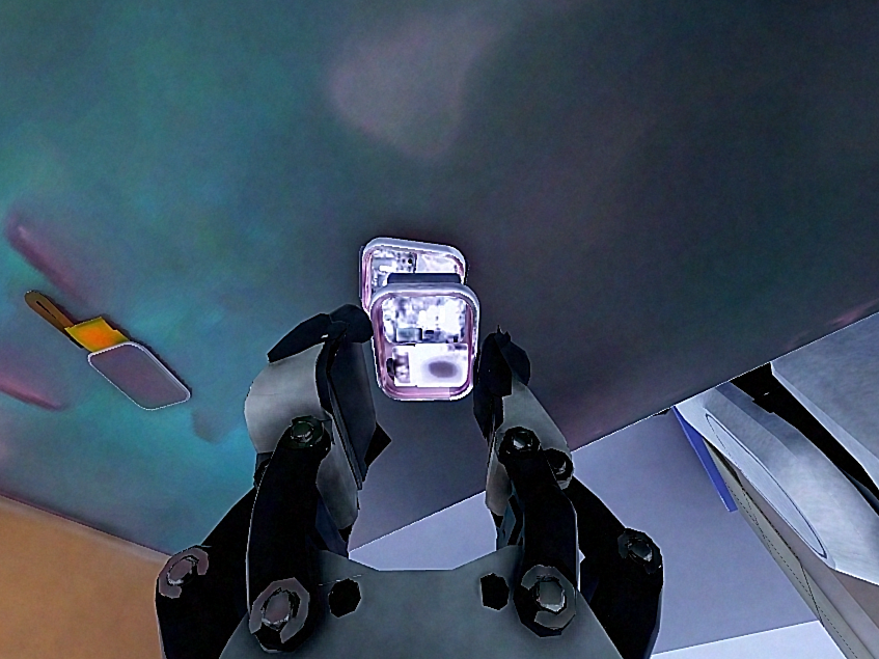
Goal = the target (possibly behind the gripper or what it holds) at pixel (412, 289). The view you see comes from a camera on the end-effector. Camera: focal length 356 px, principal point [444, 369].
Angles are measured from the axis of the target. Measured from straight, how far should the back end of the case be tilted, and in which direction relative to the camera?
5°, away from the camera
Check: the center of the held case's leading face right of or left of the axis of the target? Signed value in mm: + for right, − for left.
+7.2
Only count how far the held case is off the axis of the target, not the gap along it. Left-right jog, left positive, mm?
7.2 mm
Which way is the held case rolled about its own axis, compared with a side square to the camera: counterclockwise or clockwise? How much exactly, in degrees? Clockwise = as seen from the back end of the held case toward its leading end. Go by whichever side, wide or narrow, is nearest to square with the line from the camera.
5° counterclockwise
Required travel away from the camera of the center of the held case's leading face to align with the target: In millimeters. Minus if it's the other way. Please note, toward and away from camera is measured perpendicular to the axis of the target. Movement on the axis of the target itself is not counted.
-3.8
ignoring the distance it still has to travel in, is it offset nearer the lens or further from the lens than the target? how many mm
further from the lens, 3.8 mm
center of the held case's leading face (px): [426, 335]
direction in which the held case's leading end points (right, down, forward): [-0.02, -0.54, 0.84]
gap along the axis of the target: 30.9 mm
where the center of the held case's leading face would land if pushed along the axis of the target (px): [427, 299]
